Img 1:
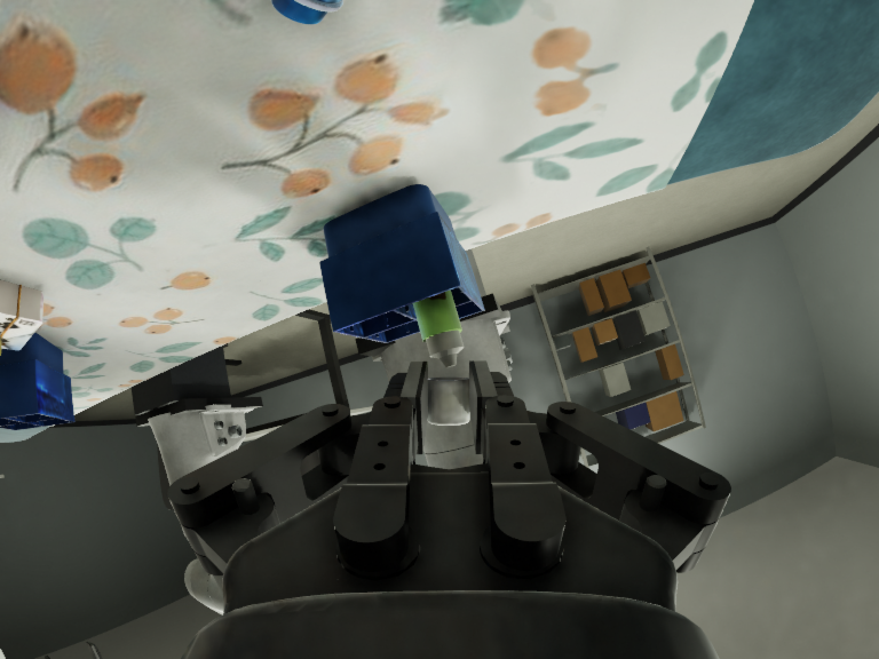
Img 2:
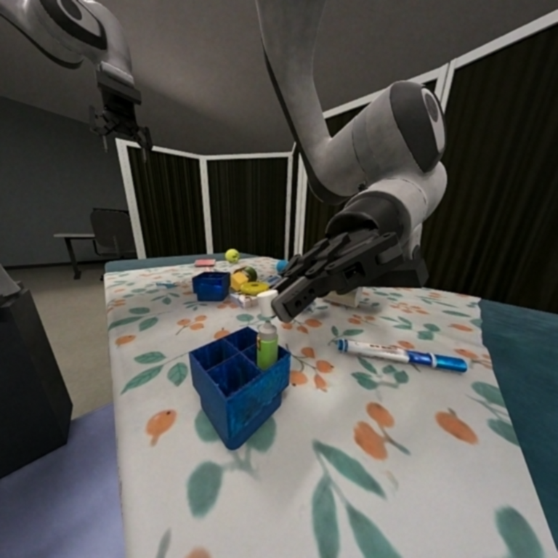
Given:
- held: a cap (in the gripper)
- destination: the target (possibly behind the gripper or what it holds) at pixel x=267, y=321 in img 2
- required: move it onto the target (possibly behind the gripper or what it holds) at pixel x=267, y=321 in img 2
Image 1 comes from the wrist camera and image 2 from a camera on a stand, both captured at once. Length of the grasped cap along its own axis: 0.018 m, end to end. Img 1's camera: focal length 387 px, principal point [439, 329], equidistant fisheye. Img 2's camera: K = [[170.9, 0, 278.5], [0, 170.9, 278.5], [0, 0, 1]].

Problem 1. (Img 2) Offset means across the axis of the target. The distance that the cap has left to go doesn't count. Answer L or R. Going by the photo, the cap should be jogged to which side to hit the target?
L
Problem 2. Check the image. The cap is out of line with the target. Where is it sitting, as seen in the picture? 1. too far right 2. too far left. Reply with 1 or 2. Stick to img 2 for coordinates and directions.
1
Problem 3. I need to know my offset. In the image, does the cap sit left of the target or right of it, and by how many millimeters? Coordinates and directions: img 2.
Right of it, 3 mm
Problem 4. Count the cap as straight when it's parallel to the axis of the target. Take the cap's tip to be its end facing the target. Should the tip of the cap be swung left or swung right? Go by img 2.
It should be swung left.
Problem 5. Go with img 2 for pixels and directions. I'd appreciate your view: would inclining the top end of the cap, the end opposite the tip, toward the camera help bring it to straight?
Yes
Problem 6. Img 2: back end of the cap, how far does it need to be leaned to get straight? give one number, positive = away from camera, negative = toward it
-10°
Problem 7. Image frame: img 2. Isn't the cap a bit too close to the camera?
No
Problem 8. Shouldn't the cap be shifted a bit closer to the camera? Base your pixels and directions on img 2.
Yes
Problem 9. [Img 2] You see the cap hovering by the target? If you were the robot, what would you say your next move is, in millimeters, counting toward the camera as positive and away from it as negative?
+5 mm
